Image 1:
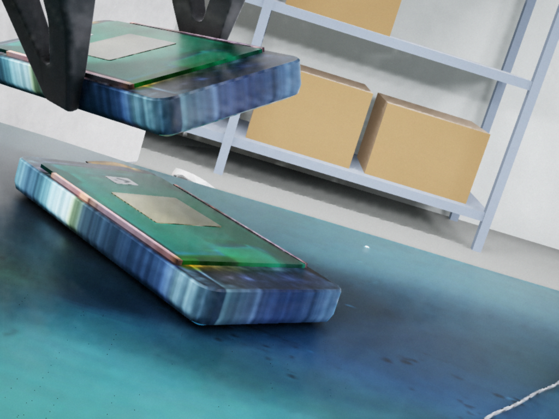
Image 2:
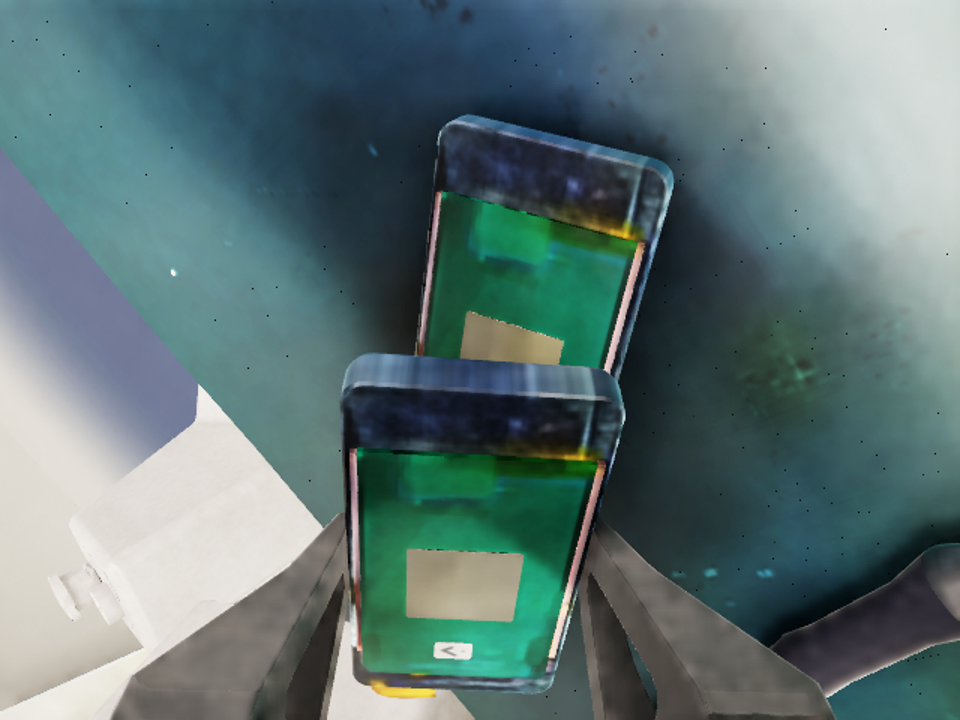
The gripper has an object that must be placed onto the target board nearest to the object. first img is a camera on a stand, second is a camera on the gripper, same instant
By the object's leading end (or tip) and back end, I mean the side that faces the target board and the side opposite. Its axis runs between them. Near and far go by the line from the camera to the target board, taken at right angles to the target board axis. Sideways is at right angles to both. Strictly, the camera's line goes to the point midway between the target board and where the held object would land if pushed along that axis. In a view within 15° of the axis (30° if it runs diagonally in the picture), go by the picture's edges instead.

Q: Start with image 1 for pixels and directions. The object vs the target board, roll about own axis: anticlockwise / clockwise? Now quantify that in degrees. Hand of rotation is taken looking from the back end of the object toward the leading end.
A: 2° anticlockwise

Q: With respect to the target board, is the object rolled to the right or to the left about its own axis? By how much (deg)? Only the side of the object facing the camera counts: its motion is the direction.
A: 2° right

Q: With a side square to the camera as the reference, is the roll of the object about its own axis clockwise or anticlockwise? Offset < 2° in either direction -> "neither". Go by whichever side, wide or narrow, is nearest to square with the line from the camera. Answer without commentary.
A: anticlockwise

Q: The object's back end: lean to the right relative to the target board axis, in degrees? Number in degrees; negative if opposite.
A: -21

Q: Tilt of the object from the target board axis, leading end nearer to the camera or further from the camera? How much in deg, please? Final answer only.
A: 9° further

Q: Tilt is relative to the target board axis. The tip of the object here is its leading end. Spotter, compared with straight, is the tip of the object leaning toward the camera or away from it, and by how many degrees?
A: Away from the camera, 9°

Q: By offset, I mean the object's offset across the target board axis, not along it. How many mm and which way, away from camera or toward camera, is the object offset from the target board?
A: 20.7 mm away from the camera.

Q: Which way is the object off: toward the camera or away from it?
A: Away from the camera, 20.7 mm.
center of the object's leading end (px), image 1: (132, 88)
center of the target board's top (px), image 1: (167, 210)
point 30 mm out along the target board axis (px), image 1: (192, 121)
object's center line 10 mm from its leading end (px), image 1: (128, 59)
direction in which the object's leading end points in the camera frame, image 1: [0.06, 0.92, 0.39]
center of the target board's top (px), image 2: (509, 365)
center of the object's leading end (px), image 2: (466, 529)
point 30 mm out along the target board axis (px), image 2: (466, 425)
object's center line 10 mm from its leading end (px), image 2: (465, 563)
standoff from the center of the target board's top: 31.8 mm
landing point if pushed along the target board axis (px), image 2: (508, 457)
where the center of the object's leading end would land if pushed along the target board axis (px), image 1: (107, 178)
